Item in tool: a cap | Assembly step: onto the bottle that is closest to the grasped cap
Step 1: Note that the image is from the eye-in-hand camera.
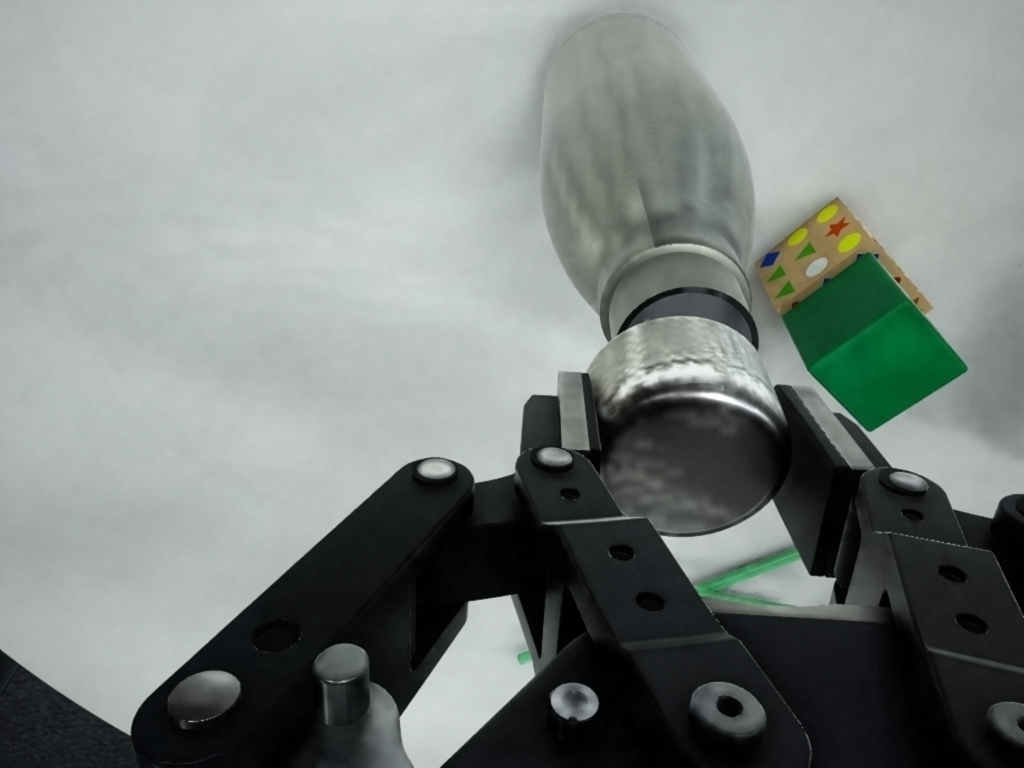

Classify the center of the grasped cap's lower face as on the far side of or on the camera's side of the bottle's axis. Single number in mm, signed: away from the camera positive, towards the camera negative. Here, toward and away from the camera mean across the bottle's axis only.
2.3
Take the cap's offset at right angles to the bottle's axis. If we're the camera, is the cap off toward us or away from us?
away from us
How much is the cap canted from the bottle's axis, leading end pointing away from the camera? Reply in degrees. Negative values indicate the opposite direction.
-1
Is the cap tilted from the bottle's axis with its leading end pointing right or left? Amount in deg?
0°
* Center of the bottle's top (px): [685, 351]
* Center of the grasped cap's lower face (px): [671, 391]
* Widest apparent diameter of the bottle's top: 147 px
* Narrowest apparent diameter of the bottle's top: 120 px
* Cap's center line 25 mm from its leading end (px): [688, 468]
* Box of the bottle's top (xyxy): [614, 286, 758, 408]
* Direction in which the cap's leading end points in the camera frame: [0.04, -0.57, 0.82]
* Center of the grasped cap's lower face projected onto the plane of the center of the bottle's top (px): [665, 364]
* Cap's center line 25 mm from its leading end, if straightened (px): [688, 466]
